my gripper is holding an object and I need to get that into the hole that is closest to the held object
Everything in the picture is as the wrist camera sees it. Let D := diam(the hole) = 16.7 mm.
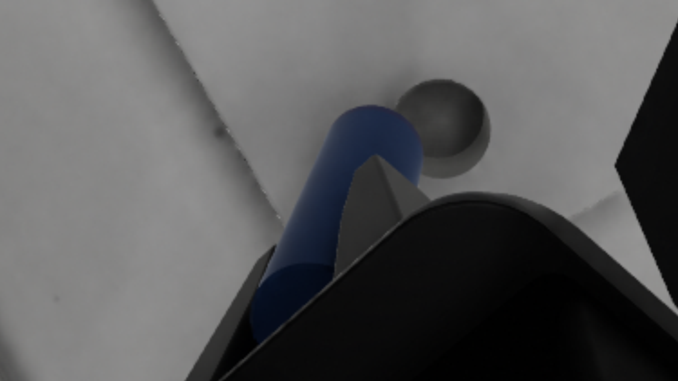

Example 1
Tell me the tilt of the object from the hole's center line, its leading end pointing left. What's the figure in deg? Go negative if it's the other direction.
-7
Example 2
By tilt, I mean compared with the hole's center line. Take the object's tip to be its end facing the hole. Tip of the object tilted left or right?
Right
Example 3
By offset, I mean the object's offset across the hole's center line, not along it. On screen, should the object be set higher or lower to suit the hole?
higher
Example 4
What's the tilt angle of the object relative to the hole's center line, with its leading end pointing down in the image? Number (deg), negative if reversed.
-10
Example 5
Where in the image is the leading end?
(374, 150)
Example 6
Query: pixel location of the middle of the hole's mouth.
(440, 128)
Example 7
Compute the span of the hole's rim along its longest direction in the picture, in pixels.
100 px
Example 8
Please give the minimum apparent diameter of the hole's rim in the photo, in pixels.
97 px
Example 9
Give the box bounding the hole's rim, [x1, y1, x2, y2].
[391, 79, 490, 178]
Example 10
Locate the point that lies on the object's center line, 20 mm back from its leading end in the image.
(354, 208)
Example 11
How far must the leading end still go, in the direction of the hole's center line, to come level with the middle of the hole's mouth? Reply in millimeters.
Unclear from nearly end-on: about 5 to 25 mm. A look from the side would help.
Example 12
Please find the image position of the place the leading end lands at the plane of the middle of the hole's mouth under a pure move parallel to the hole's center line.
(375, 135)
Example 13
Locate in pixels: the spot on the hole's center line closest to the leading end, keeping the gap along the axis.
(442, 144)
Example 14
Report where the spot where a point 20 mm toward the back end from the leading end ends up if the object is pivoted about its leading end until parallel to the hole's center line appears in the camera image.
(371, 184)
